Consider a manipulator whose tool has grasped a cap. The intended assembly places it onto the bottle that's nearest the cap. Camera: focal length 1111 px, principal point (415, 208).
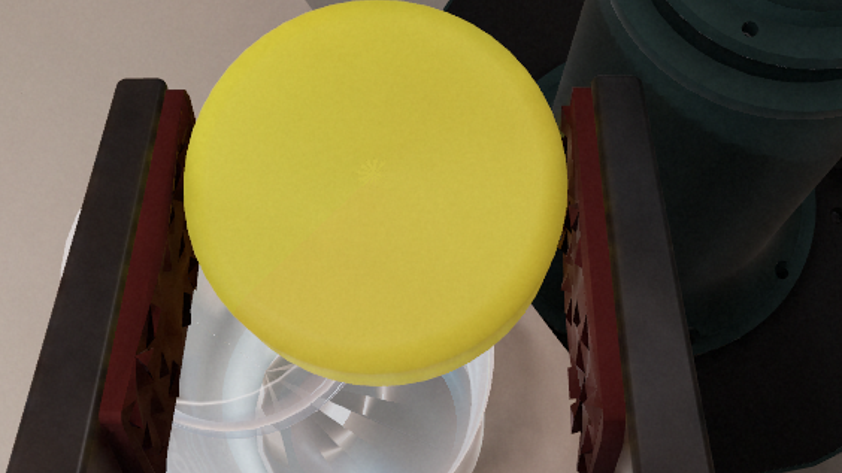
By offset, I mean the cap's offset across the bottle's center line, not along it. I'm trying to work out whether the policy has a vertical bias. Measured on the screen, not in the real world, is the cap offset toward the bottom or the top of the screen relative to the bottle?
Top
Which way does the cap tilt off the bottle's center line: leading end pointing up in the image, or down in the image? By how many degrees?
3 degrees up
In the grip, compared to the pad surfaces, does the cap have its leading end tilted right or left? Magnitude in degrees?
1 degree left
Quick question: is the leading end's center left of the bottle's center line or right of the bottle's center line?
Right
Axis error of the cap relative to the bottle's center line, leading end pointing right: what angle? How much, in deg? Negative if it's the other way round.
-2
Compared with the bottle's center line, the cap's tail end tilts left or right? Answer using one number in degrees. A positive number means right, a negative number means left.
2
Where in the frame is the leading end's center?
(381, 210)
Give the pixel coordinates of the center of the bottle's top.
(209, 269)
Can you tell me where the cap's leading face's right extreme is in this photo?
(556, 209)
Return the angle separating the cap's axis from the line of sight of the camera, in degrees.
12
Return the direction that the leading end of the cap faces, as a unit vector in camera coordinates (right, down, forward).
[0.02, 0.21, 0.98]
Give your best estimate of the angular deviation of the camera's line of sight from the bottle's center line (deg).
18
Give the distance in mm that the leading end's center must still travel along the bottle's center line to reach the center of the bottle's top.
8 mm
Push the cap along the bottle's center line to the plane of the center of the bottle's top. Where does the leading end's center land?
(386, 227)
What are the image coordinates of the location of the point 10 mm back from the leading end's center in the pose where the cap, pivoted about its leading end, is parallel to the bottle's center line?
(374, 186)
